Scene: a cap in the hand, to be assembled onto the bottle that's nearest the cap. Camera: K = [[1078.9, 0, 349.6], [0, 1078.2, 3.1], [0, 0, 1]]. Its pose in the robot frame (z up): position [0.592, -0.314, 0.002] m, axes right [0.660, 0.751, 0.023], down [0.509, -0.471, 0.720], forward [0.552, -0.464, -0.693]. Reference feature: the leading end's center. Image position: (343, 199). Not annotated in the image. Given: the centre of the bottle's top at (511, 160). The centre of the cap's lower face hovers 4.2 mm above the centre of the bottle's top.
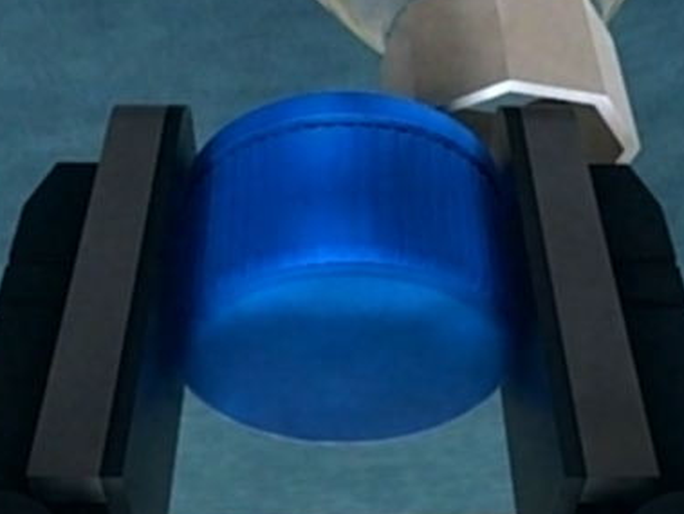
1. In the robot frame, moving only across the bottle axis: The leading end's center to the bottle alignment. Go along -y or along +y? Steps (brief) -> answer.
Move right ≈ 16.9 mm, along [0.58, 0.81, 0.00]
Move farther from the camera ≈ 1.8 mm, along [0.81, -0.58, 0.00]
y: 16.9 × 0.81 + 1.8 × -0.58 = 12.6 mm
Answer: +y
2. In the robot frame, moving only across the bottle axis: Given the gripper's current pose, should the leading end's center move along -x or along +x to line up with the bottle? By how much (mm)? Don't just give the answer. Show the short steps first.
Move right ≈ 16.9 mm, along [0.58, 0.81, 0.00]
Move farther from the camera ≈ 1.8 mm, along [0.81, -0.58, 0.00]
x: 16.9 × 0.58 + 1.8 × 0.81 = 11.3 mm
Answer: +x, 11.3 mm
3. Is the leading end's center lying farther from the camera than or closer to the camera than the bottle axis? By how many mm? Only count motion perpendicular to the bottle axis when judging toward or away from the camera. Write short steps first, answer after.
Leading end at (343, 199), bottle at (511, 160)
Gap along the axis ≈ 4.2 mm
Pushed straight on, it lands at (342, 163)
Its miss has a component of 10.2 px closer to the camera
Scale that way ≈ 5.83 px/mm
Offset = 10.2 / 5.83 = 1.7 mm
Answer: closer, 1.7 mm
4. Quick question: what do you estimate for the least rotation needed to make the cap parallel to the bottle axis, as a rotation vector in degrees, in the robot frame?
[3, 4, 0]
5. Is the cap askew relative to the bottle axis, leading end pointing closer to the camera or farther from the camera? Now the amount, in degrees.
farther, 5°
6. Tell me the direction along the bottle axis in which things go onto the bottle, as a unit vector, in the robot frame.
[0.00, 0.00, -1.00]
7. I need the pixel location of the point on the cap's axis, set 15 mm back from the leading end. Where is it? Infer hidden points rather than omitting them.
(345, 336)
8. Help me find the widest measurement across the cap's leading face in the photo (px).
316 px
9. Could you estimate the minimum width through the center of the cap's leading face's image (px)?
200 px
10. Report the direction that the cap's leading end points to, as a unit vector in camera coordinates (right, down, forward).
[-0.02, -0.66, 0.75]
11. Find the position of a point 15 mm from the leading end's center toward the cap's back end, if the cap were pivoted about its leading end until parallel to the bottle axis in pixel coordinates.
(346, 343)
